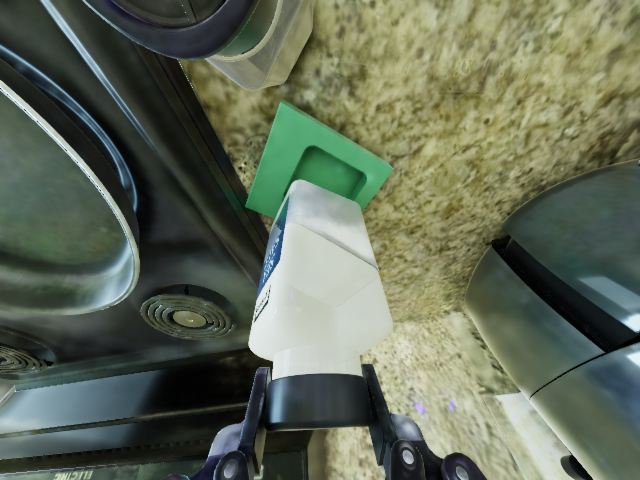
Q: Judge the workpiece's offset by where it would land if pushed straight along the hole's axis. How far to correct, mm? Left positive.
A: -12.0 mm
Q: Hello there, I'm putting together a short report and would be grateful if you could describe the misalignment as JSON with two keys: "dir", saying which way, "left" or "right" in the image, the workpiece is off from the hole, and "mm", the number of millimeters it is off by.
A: {"dir": "left", "mm": 12.0}
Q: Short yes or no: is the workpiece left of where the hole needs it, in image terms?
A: Yes
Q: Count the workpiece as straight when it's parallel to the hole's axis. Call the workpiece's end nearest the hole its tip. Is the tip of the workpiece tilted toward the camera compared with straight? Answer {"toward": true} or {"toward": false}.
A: {"toward": true}
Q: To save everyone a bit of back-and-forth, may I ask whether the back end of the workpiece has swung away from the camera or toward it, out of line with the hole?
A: Away
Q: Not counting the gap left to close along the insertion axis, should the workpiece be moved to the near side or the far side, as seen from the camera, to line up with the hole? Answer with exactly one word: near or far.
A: near
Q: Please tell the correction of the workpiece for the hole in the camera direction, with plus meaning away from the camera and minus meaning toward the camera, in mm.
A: -15.6 mm
